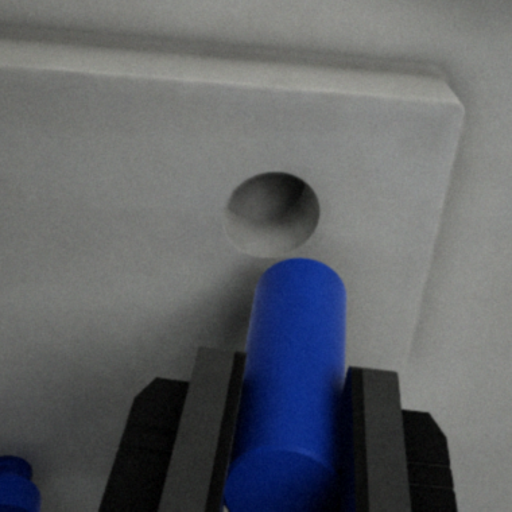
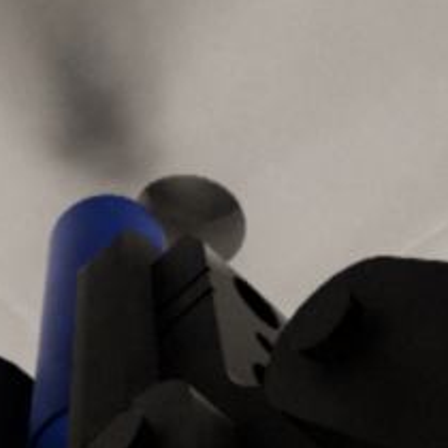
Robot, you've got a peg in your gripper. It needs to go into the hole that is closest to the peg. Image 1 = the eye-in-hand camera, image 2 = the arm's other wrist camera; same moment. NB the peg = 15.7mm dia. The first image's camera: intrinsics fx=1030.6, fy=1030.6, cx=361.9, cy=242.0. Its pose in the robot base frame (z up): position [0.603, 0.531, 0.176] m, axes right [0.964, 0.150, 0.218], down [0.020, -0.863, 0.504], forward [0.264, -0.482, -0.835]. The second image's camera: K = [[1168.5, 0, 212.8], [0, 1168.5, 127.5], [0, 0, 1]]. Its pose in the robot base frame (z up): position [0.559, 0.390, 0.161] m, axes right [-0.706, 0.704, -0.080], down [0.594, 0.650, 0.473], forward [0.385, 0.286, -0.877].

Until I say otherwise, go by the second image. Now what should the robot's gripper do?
Swing the peg's tail end 7° left and 10° farther from the camera, pivoting on its leading end. Move the peg 10 mm right and 1 mm farther from the camera. Then push it straight in.
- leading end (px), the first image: (300, 296)
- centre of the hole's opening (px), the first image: (271, 216)
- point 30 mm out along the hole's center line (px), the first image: (300, 312)
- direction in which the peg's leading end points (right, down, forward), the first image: [0.00, -0.48, 0.88]
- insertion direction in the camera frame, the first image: [-0.22, -0.50, 0.84]
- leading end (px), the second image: (107, 246)
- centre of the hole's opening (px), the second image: (187, 225)
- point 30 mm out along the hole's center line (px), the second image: (162, 359)
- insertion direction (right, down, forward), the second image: [0.08, -0.47, 0.88]
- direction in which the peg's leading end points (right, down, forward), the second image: [-0.09, -0.34, 0.94]
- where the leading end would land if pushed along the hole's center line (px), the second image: (120, 201)
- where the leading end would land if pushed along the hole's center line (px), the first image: (290, 261)
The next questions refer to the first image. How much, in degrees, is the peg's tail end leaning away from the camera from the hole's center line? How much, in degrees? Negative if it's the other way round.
-5
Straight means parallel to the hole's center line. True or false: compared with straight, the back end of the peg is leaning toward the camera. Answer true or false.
true
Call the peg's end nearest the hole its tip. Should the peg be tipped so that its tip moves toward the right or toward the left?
Its tip should move toward the left.
